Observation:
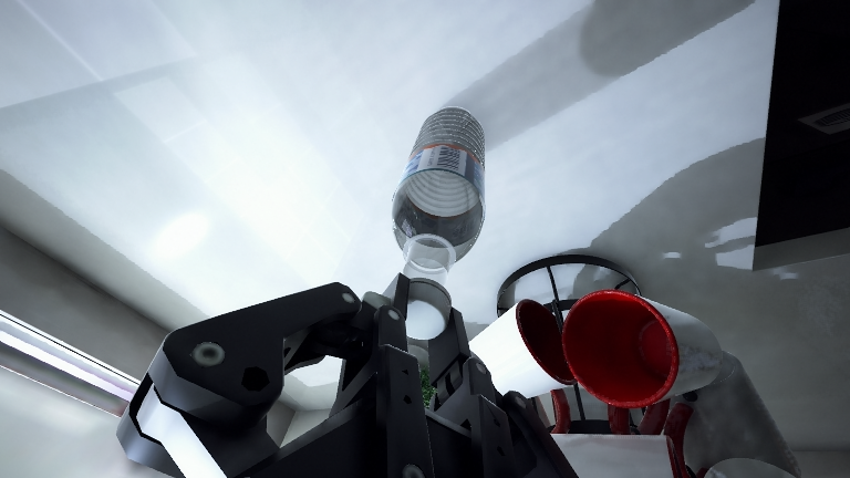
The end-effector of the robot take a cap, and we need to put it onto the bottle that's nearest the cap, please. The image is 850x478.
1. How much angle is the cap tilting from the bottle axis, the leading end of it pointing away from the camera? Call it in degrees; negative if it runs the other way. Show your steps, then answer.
If it were straight, the cap would be seen about 52° from end-on
It's seen about 44° from end-on
Its tail end leans 52 - 44 = 8° towards the camera, so its leading end points away from the camera
So: +8
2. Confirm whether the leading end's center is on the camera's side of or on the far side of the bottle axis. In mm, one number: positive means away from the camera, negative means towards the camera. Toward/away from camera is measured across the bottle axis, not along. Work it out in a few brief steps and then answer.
Leading end at [423, 299], bottle at [428, 256]
Gap along the axis ≈ 29.1 mm
Pushed straight on, it lands at [430, 261]
Its miss has a component of 4.9 px away from the camera
Scale that way ≈ 1.2 px/mm
Offset = 4.9 / 1.2 = 4.1 mm
So: +4.1
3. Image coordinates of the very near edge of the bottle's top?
[432, 236]
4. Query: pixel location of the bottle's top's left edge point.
[402, 251]
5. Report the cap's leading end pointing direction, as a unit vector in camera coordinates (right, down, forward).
[0.19, -0.52, 0.83]
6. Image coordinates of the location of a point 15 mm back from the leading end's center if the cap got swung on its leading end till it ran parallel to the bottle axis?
[418, 323]
